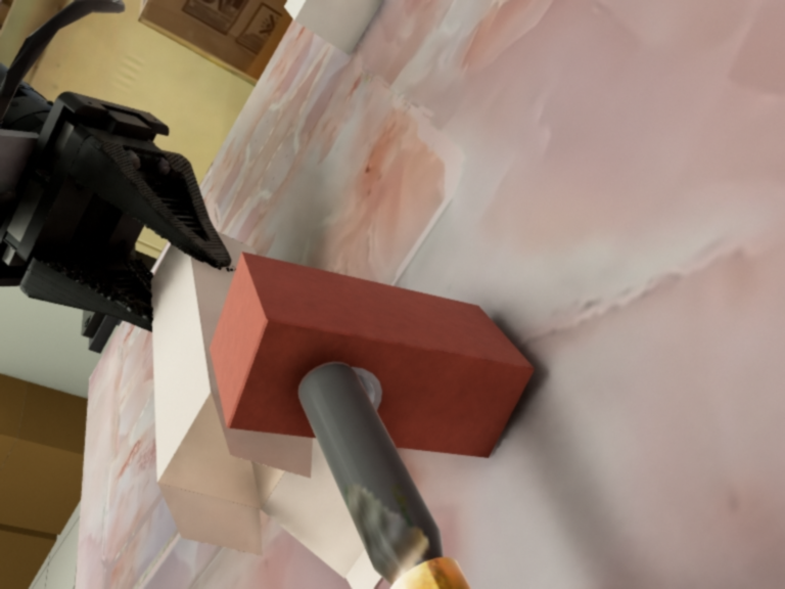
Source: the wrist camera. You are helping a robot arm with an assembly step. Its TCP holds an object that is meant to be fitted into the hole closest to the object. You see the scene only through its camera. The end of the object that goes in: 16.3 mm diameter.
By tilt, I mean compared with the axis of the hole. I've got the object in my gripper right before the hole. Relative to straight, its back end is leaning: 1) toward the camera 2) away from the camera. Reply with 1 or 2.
2
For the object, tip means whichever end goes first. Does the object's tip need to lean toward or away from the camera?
It needs to lean away from the camera.
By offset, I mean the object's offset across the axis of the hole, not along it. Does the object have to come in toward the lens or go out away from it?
out
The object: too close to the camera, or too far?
Too close
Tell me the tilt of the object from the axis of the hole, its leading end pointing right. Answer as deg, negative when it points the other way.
-1.5
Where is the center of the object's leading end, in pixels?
(326, 383)
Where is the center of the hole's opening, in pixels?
(344, 400)
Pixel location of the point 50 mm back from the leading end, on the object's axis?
(404, 544)
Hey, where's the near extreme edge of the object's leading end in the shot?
(318, 364)
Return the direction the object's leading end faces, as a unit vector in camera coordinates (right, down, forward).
[-0.40, -0.62, 0.67]
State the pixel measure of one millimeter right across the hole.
3.7
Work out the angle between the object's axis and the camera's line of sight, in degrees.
51.2°
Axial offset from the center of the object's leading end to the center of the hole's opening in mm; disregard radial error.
2.5 mm
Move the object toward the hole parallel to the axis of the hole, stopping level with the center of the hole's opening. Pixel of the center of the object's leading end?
(323, 377)
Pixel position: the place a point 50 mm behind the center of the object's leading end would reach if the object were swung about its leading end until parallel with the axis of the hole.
(385, 518)
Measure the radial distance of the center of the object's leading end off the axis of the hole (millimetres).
10.3 mm
